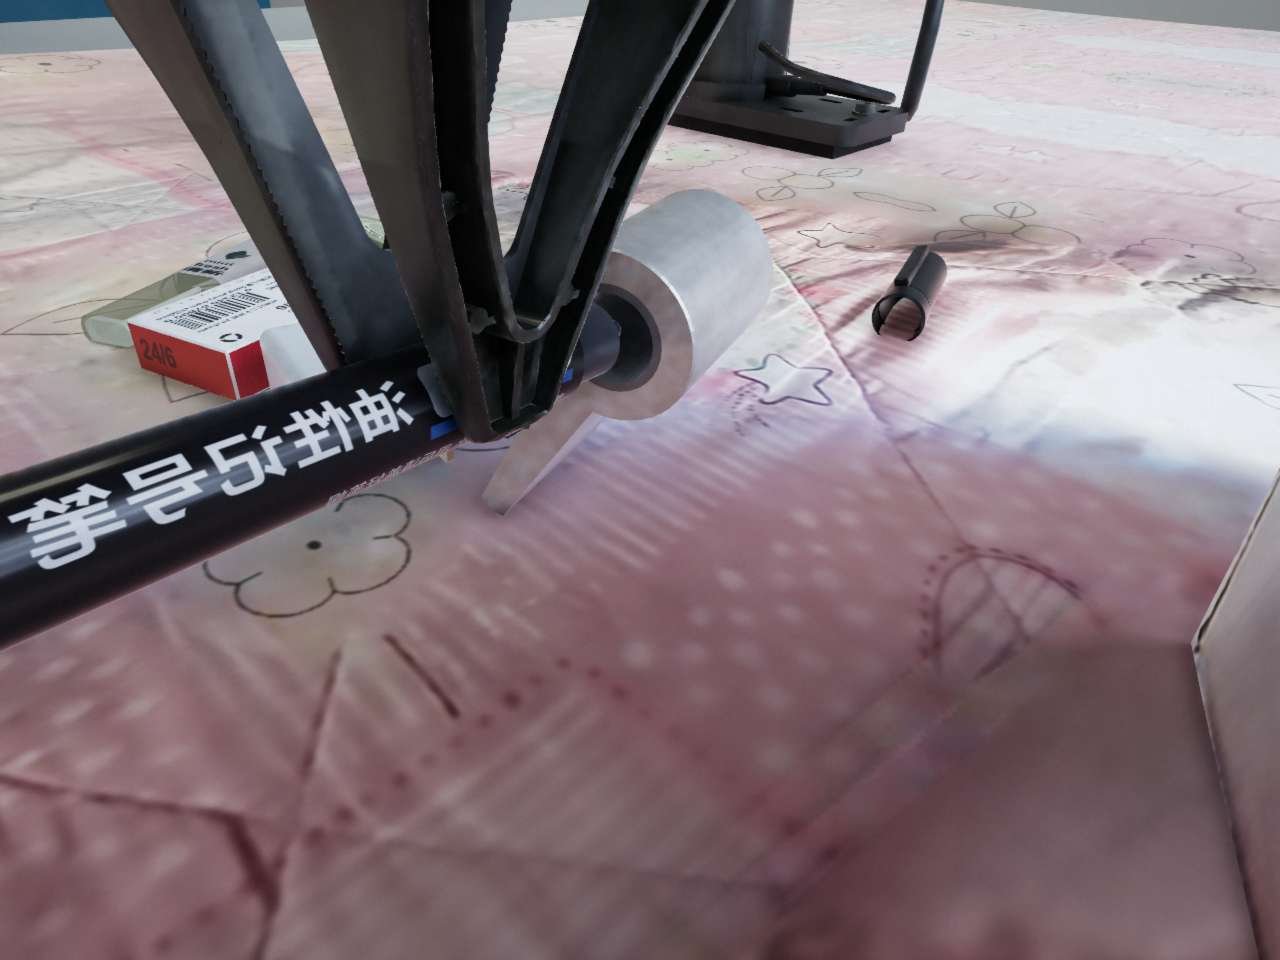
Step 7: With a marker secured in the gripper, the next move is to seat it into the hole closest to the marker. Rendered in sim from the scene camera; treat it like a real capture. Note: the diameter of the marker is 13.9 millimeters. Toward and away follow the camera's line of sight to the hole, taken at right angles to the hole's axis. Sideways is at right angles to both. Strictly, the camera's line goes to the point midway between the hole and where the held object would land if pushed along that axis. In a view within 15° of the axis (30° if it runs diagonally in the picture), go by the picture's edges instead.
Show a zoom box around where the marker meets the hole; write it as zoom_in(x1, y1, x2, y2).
zoom_in(300, 90, 720, 510)
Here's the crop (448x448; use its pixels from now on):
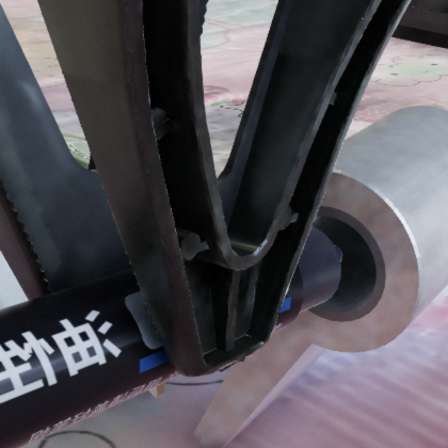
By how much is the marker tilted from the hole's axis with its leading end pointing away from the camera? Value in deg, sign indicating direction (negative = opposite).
-1
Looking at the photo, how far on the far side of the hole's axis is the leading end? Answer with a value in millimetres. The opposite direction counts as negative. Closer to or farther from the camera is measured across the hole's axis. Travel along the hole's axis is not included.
-4.4
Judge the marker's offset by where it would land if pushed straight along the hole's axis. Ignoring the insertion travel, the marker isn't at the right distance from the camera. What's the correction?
Move it farther from the camera.
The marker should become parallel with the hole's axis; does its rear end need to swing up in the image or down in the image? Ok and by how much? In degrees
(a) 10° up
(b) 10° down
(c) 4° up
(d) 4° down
b
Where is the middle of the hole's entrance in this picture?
[330, 265]
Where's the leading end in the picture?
[337, 253]
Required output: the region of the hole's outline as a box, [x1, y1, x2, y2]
[285, 216, 376, 312]
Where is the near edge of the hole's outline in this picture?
[364, 239]
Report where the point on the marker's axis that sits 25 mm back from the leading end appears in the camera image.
[230, 294]
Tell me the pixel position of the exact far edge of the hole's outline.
[298, 290]
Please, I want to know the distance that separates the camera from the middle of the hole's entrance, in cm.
14.8 cm
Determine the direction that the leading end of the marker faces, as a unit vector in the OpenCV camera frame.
[0.54, -0.35, 0.76]
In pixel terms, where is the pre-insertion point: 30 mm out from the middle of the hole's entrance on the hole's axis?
[226, 347]
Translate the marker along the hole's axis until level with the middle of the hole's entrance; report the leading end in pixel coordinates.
[345, 247]
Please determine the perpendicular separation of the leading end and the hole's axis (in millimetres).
4.4
